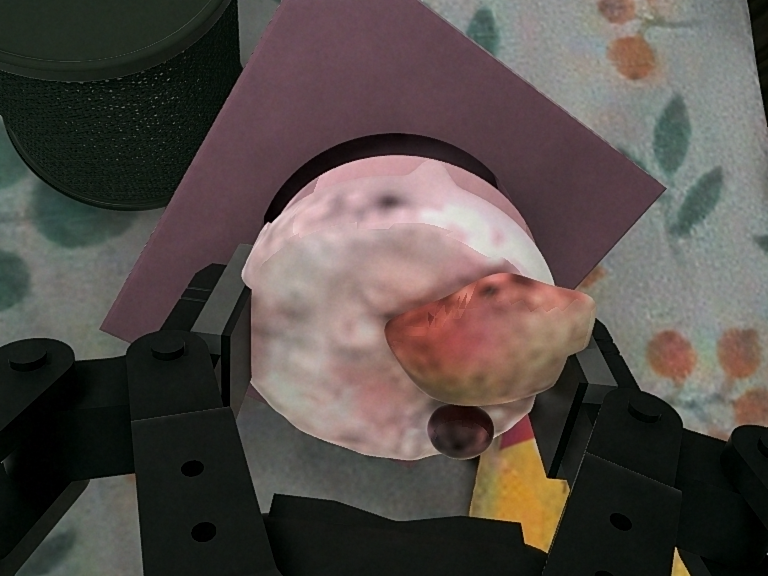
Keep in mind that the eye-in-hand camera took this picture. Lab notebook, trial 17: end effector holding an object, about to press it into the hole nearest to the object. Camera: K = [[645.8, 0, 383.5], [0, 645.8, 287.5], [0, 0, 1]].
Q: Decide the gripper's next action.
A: Tilt the object's back end 11 deg right and 6 deg towards the camera, pivoting on its leading end. Shift the object 2.2 mm left and 5.8 mm away from the camera. Then guide it straight in.
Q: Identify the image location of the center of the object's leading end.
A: (402, 274)
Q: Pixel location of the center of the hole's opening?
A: (391, 264)
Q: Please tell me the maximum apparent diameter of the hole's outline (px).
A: 267
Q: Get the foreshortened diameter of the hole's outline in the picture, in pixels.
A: 236
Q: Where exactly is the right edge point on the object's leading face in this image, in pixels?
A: (538, 263)
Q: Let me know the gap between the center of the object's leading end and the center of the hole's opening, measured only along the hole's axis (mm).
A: 16.7
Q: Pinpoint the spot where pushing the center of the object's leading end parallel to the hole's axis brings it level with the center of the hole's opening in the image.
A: (395, 243)
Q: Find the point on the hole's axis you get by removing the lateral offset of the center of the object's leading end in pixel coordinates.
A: (397, 297)
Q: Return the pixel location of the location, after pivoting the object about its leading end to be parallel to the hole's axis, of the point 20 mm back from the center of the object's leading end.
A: (412, 321)
